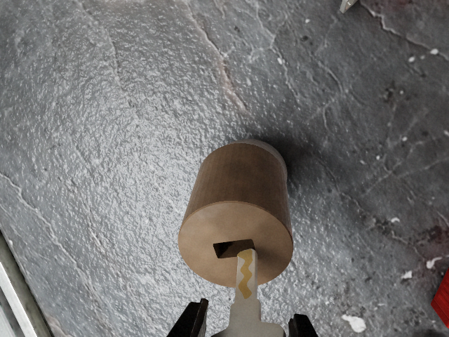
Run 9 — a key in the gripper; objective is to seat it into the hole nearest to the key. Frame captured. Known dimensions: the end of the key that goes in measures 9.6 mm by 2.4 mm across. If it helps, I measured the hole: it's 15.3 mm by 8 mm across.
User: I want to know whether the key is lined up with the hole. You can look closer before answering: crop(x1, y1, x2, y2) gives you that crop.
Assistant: crop(210, 187, 360, 337)
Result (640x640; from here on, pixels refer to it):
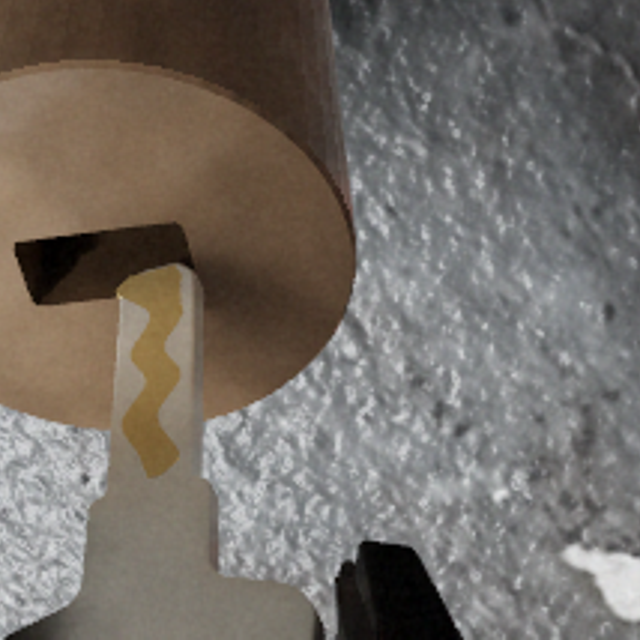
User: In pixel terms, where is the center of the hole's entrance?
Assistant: x=105, y=265
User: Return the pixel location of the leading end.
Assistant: x=160, y=275
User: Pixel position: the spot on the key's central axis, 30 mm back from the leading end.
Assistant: x=146, y=589
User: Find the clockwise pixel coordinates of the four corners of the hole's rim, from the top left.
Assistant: x=10, y=242, x=181, y=220, x=200, y=288, x=34, y=307
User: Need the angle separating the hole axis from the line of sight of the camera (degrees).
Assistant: 44°
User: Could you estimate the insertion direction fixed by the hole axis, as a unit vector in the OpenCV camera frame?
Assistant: [0.10, -0.51, 0.86]
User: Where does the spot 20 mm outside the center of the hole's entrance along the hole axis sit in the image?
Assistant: x=86, y=453
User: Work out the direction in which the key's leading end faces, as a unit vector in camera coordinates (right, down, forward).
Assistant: [0.09, -0.50, 0.86]
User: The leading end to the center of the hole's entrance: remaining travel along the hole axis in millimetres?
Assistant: 0.9 mm
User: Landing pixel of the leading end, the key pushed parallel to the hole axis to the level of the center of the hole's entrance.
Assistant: x=160, y=267
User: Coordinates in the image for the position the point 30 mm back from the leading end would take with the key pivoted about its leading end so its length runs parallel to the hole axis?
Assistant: x=142, y=589
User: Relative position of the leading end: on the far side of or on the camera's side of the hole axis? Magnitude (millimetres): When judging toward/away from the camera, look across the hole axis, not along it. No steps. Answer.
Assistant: camera's side, 0.3 mm
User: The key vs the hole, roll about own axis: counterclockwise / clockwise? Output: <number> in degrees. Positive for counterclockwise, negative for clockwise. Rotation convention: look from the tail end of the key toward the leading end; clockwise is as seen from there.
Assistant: 10
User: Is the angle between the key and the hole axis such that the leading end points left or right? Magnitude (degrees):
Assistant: 0°
